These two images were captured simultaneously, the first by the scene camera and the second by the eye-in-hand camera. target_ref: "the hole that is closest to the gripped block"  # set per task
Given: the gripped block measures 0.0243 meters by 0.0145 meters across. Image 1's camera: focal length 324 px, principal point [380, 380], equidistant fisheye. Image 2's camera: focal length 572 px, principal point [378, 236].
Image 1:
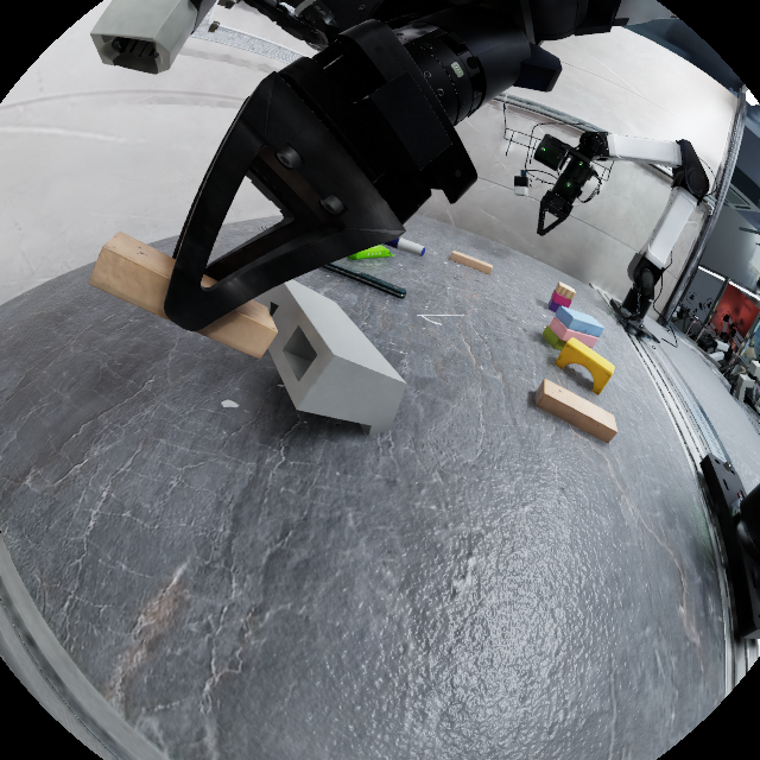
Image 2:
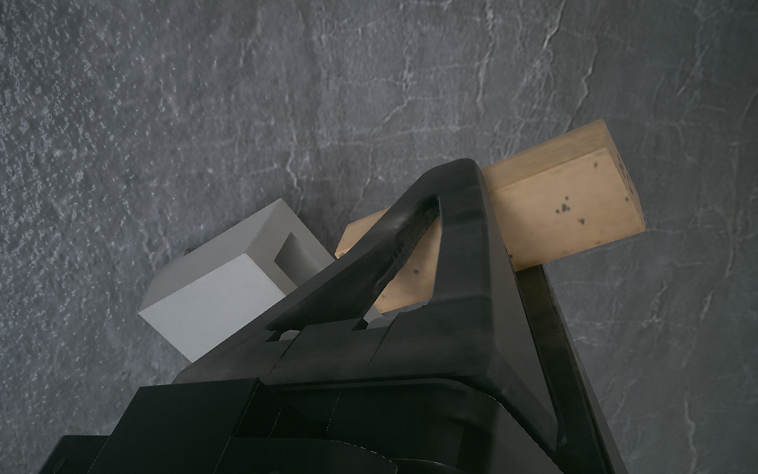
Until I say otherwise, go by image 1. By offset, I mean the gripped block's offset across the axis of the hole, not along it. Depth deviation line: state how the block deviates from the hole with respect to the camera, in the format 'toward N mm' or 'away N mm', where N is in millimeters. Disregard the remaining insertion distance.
away 5.0 mm
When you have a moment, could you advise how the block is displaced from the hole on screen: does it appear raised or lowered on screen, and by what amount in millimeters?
Raised, 2.9 mm
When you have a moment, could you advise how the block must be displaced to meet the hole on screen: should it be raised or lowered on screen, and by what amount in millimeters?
Lowered, 2.9 mm
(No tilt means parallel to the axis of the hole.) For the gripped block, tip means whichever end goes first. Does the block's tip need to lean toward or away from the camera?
It needs to lean away from the camera.
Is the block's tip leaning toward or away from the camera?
It's leaning toward the camera.
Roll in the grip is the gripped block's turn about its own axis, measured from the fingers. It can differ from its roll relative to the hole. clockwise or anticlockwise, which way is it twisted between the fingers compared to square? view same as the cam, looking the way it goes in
clockwise
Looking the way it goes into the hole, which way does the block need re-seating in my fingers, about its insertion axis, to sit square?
Counterclockwise
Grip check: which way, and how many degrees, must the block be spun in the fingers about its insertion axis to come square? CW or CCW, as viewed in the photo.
CCW 7.8°
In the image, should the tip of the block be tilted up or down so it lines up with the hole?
up
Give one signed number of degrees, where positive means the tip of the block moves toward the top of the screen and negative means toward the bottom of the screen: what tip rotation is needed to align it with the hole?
4.0
